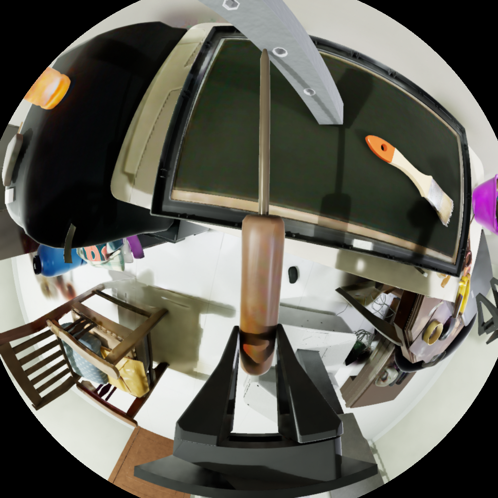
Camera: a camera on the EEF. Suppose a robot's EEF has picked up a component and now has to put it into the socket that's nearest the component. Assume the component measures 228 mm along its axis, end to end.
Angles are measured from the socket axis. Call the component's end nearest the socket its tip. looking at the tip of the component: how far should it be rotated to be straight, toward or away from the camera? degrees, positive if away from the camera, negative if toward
+6.4°
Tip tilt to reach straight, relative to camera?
6.4° away from the camera.
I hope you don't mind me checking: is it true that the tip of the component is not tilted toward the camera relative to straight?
No
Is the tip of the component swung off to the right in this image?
No.
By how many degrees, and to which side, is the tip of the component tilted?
9.7° to the left
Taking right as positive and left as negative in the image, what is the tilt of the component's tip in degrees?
-9.7°
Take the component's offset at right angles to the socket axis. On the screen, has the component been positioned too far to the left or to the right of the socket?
It has been positioned too far to the left.
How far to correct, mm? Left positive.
-9 mm
